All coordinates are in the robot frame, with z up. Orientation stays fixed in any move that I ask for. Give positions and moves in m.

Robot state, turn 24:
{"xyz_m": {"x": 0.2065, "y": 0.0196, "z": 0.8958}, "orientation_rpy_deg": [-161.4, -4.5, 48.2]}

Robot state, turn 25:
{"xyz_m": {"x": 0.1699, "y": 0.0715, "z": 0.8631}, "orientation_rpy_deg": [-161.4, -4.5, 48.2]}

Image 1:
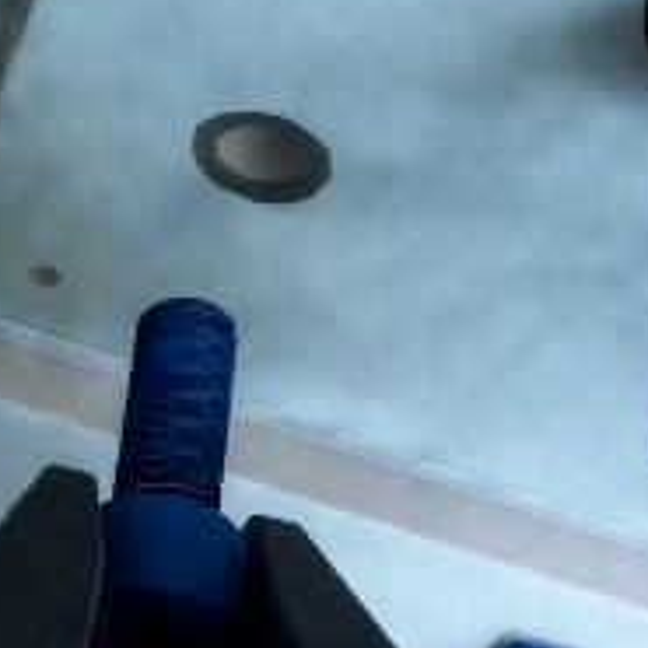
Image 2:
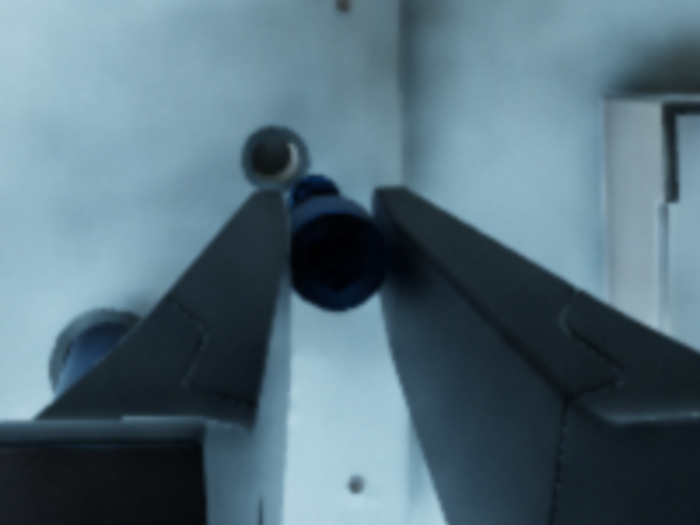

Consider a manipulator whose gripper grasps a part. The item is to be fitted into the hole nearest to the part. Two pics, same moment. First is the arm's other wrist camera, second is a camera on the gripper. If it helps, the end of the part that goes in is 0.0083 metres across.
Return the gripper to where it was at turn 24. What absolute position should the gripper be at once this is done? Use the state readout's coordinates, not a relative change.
{"x": 0.2065, "y": 0.0196, "z": 0.8958}

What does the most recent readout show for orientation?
[-161.4, -4.5, 48.2]

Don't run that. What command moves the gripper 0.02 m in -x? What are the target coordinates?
{"x": 0.1499, "y": 0.0715, "z": 0.8631}
